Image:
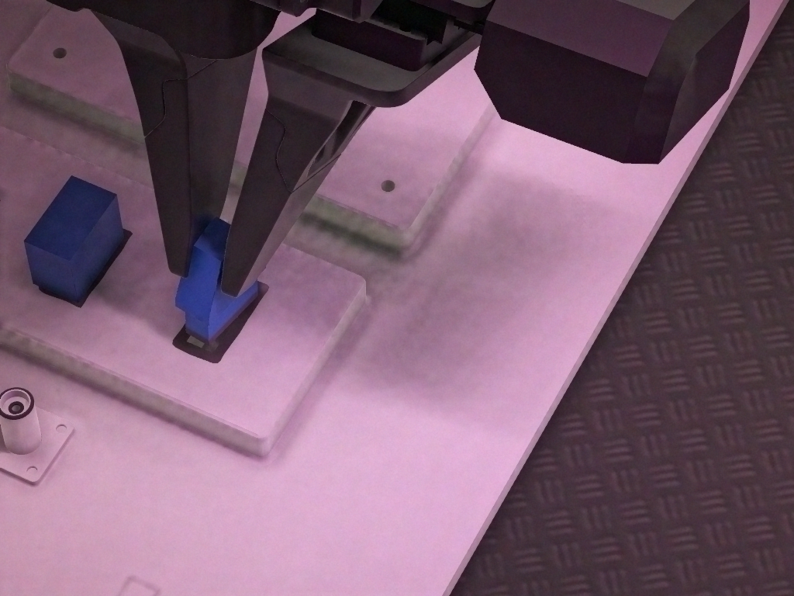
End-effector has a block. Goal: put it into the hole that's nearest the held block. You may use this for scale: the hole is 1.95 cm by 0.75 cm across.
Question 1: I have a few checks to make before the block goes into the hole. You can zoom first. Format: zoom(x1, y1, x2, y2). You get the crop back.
zoom(110, 210, 290, 390)
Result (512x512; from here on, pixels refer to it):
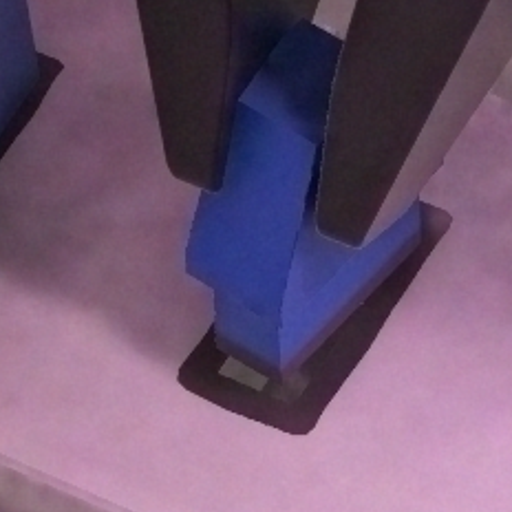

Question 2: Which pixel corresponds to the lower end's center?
[319, 294]

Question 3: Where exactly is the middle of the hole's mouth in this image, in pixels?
[313, 299]

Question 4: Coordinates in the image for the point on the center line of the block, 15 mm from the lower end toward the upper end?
[314, 172]

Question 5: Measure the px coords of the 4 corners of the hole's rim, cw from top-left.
[332, 194], [413, 228], [294, 407], [211, 371]

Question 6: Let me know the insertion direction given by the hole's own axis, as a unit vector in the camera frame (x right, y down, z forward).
[0.01, 0.58, 0.82]

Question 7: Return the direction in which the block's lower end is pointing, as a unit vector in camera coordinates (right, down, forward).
[-0.02, 0.64, 0.77]

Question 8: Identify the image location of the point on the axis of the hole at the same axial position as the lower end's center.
[312, 287]

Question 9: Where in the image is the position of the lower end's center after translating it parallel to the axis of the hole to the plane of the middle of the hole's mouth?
[320, 306]

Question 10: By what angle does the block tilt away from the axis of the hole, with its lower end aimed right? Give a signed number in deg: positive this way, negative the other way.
-2

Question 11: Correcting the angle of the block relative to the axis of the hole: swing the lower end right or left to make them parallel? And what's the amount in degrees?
2° right

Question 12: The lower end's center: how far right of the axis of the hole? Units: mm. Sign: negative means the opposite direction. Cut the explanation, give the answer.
0.5

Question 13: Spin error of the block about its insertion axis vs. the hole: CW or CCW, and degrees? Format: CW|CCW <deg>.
CW 8

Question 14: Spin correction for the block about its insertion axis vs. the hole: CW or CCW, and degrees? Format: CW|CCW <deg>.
CCW 8

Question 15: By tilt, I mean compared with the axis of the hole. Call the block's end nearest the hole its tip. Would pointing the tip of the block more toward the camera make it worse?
Yes

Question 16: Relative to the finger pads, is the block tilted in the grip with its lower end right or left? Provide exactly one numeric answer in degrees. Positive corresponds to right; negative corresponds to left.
1

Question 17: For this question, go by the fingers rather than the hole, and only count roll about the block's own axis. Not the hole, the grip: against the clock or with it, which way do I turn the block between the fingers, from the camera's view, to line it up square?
against

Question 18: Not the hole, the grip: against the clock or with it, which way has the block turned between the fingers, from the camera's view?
with

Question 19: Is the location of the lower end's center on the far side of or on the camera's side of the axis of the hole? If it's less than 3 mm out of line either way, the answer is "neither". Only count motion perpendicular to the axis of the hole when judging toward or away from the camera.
neither

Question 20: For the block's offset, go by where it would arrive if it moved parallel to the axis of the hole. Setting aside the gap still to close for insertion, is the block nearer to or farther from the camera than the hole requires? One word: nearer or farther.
nearer
